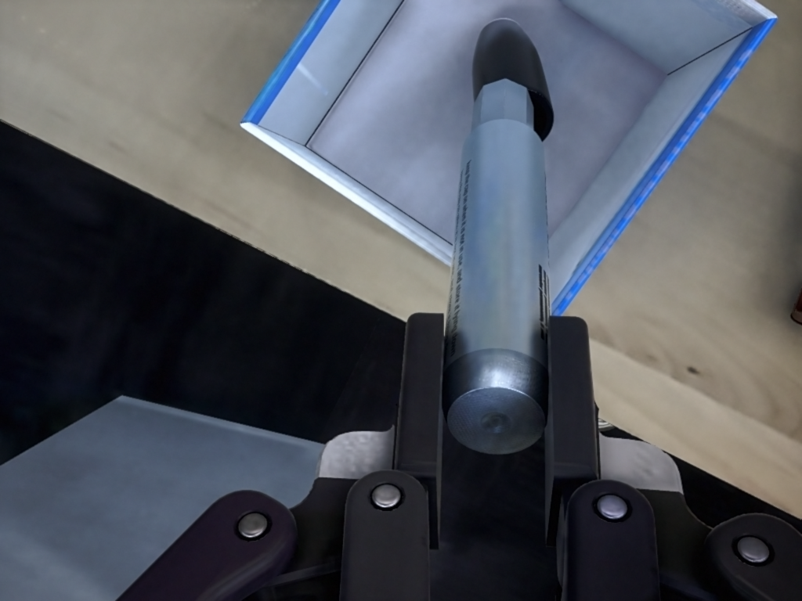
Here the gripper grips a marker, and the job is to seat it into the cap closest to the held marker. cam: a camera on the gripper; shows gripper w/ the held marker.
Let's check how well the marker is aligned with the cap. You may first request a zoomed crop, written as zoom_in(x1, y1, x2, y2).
zoom_in(310, 0, 620, 310)
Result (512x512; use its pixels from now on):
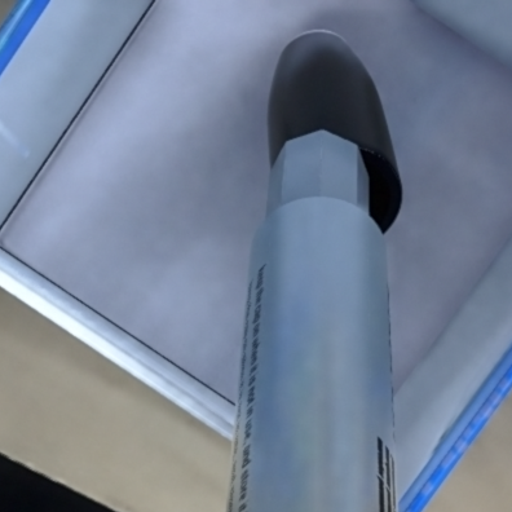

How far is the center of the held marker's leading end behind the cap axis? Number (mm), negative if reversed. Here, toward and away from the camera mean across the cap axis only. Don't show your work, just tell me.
-8.5

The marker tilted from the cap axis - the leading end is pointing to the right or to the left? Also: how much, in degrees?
5° right

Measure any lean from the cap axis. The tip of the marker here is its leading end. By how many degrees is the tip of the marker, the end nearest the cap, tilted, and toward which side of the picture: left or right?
5° to the right

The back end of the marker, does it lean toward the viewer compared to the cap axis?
yes

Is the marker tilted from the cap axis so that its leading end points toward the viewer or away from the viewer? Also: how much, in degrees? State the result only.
5° away

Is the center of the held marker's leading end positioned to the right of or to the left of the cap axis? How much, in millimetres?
2.5 mm left
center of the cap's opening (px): (338, 201)
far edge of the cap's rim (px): (344, 244)
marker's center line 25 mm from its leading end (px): (316, 251)
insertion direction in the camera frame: [0.00, -0.69, 0.72]
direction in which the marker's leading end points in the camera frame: [0.10, -0.64, 0.76]
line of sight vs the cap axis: 33°
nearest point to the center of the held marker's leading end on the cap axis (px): (340, 214)
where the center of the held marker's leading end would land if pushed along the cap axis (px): (317, 162)
